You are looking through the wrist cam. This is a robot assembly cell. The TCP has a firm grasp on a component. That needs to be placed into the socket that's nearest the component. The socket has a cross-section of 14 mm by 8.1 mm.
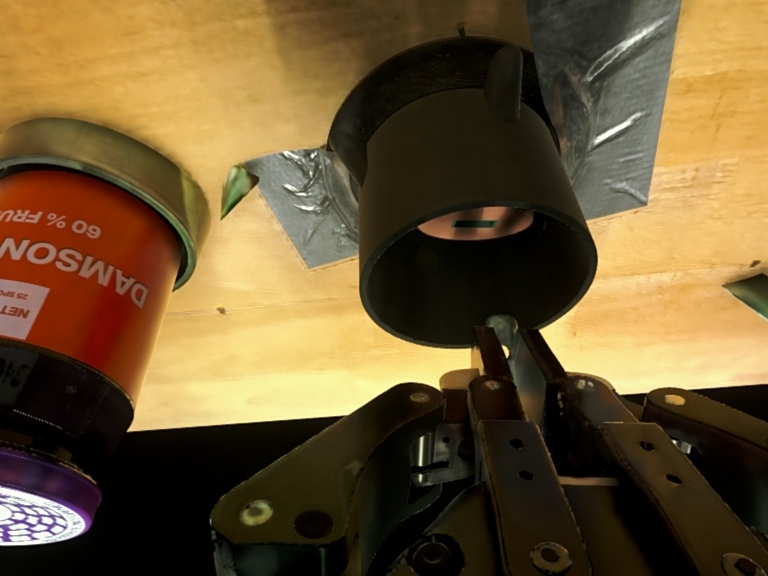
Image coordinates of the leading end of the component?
(500, 315)
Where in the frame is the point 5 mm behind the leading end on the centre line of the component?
(501, 330)
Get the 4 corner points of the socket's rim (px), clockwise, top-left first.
(456, 220), (495, 220), (491, 227), (453, 227)
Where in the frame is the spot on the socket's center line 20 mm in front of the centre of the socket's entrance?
(475, 277)
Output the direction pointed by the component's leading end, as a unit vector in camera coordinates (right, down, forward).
[0.02, -0.98, 0.20]
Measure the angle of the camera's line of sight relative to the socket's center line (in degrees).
72°
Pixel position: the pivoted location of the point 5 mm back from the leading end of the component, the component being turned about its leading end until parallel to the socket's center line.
(501, 330)
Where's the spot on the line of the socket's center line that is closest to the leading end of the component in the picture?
(476, 317)
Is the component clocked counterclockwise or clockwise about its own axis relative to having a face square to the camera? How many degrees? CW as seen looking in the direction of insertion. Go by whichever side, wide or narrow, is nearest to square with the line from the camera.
Counterclockwise, 13°
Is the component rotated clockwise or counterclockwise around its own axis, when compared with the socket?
Counterclockwise
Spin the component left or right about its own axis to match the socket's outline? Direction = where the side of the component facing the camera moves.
Right
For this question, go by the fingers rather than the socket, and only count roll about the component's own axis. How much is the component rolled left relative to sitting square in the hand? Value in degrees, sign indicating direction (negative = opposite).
24
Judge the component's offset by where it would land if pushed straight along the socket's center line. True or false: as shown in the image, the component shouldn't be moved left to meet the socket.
False
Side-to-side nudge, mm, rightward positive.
-8.3 mm
